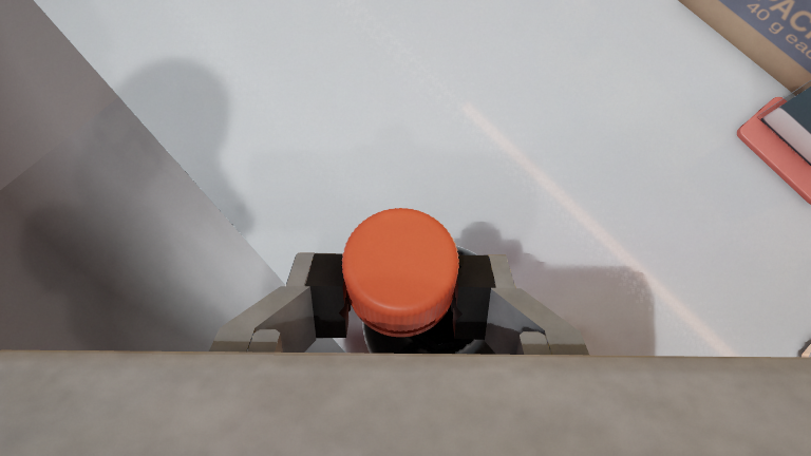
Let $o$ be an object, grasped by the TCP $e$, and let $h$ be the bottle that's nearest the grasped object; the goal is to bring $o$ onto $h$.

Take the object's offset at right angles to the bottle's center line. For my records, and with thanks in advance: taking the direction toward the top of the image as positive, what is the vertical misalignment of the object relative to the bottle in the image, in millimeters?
+6.0 mm
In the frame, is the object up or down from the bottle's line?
It's up from the line in the frame.
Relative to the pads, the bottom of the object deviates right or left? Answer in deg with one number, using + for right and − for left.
0
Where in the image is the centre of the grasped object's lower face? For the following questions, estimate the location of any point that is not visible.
(401, 284)
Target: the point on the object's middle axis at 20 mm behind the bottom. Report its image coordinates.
(400, 259)
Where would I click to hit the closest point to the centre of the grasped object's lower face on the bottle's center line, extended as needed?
(447, 305)
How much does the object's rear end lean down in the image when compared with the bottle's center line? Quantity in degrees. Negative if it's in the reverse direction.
-11
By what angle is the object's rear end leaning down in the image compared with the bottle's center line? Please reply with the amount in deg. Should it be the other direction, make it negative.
-11
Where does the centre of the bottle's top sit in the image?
(445, 307)
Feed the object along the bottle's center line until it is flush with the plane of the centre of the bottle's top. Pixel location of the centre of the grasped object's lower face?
(401, 287)
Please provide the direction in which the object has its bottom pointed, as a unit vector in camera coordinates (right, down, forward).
[0.00, 0.41, 0.91]
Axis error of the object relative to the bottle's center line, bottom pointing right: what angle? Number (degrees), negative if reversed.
-1
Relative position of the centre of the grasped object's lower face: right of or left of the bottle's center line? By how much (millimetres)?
left, 13.1 mm
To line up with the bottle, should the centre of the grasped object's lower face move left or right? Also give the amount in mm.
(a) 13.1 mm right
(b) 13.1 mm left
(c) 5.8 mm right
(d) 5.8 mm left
a
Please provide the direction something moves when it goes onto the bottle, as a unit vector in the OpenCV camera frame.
[0.02, 0.22, 0.97]
